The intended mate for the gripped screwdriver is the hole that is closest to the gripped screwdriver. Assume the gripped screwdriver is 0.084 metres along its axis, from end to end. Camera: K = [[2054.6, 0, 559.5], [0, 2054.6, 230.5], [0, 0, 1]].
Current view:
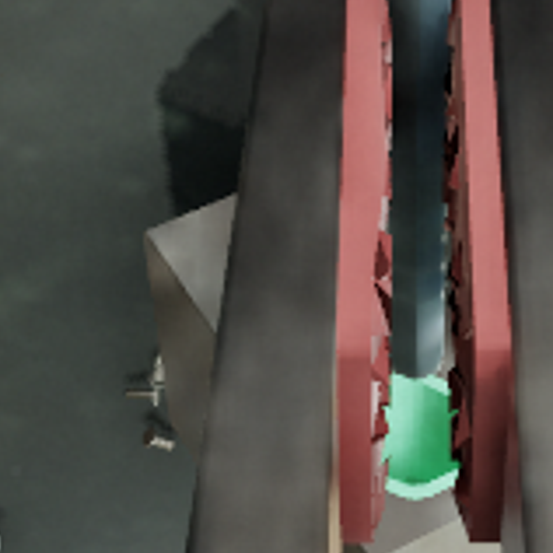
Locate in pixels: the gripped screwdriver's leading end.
[415, 366]

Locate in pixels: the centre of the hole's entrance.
[413, 432]

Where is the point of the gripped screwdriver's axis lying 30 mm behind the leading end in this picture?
[418, 87]

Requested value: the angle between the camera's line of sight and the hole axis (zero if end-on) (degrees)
36.0°

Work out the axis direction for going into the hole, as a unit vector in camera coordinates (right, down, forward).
[-0.06, 0.66, 0.75]

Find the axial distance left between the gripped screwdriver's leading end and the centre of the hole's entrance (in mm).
7.1 mm

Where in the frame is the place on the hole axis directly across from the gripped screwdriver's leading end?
[413, 381]

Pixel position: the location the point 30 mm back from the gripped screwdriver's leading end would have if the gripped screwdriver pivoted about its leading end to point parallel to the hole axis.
[416, 110]

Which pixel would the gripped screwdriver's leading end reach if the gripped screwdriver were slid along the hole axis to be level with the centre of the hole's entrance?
[414, 417]

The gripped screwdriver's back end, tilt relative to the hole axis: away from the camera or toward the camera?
Away

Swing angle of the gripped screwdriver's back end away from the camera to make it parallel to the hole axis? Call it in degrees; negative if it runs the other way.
-4.9

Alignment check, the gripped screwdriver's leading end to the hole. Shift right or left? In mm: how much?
Left, 0.1 mm

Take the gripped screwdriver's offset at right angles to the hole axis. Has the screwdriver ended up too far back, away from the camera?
Yes
